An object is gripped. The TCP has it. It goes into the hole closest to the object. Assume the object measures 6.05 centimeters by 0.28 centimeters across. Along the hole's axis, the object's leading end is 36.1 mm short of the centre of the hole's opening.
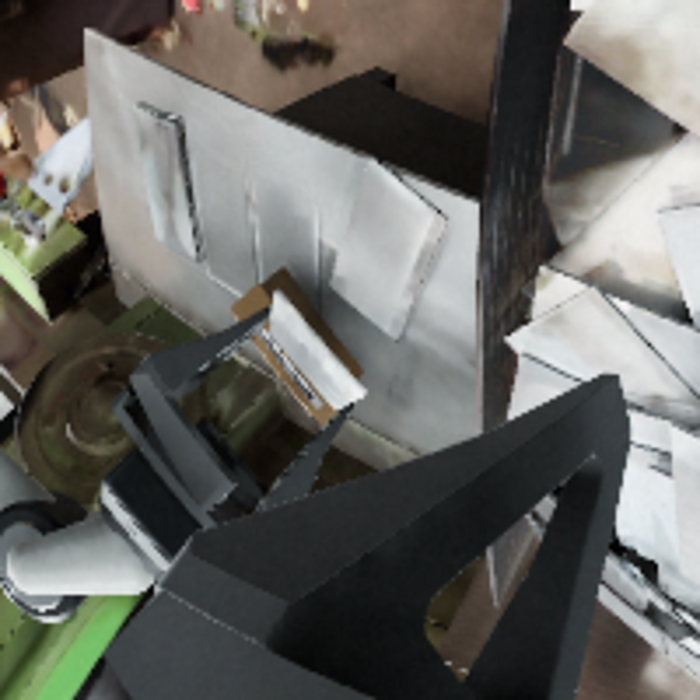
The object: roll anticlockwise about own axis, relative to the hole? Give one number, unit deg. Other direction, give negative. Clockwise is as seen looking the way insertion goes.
2.3
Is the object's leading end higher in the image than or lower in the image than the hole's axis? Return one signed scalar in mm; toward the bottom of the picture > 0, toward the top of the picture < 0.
1.8
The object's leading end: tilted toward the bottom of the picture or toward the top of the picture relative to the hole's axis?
down
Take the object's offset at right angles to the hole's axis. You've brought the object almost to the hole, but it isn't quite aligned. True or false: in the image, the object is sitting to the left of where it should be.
False
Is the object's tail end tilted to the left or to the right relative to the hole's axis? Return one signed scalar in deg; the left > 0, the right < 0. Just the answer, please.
1.3
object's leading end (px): [303, 370]
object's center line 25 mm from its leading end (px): [306, 365]
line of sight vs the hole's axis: 3.0°
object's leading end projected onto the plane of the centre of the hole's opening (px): [299, 369]
